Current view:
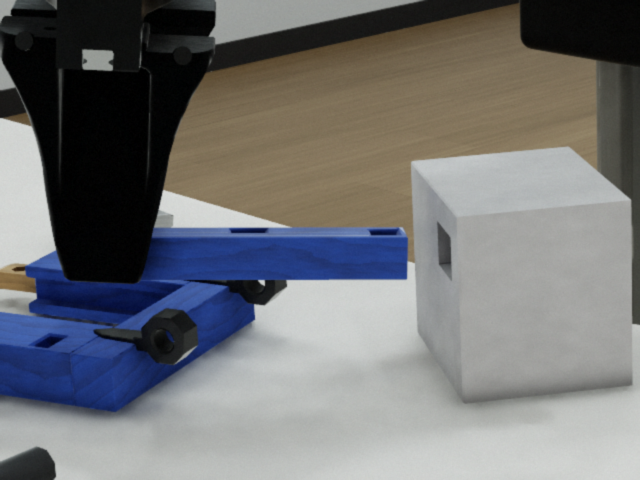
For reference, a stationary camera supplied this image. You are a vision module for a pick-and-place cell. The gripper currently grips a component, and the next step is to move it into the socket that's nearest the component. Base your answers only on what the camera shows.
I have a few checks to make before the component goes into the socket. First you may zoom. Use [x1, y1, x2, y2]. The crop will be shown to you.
[240, 120, 560, 440]
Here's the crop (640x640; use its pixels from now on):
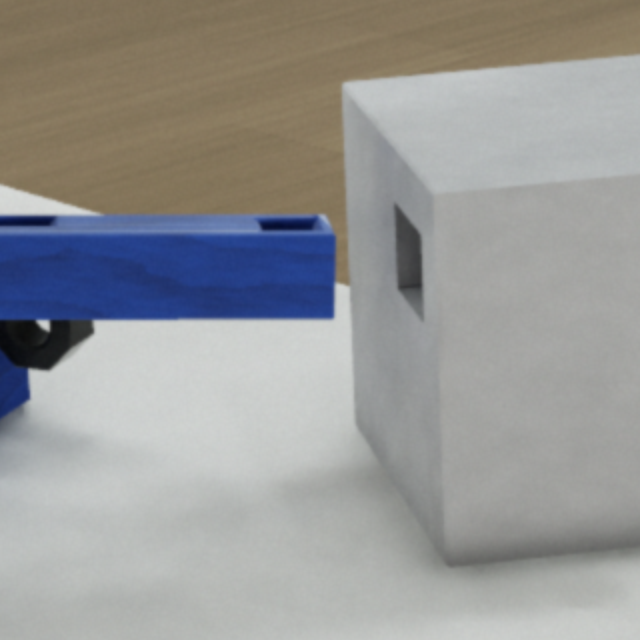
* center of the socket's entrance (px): [409, 262]
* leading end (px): [330, 266]
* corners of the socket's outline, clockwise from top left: [394, 201], [421, 234], [424, 324], [397, 288]
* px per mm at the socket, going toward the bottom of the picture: 7.1
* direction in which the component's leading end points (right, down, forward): [1.00, 0.00, 0.04]
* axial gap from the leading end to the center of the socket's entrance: 11 mm
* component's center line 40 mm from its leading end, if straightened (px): [48, 294]
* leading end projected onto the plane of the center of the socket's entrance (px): [408, 258]

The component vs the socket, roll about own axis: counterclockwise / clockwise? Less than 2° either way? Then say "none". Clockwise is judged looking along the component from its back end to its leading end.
counterclockwise

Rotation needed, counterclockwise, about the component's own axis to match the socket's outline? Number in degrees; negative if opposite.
-6

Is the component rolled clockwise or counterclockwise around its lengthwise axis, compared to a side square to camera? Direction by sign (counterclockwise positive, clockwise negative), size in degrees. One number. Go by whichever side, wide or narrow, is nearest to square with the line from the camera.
-11

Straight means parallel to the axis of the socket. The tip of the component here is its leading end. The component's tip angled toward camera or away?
toward

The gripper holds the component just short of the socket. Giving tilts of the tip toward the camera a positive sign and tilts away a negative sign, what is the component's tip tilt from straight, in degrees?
+6°

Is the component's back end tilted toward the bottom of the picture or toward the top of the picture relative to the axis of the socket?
up

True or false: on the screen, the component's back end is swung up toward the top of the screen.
True
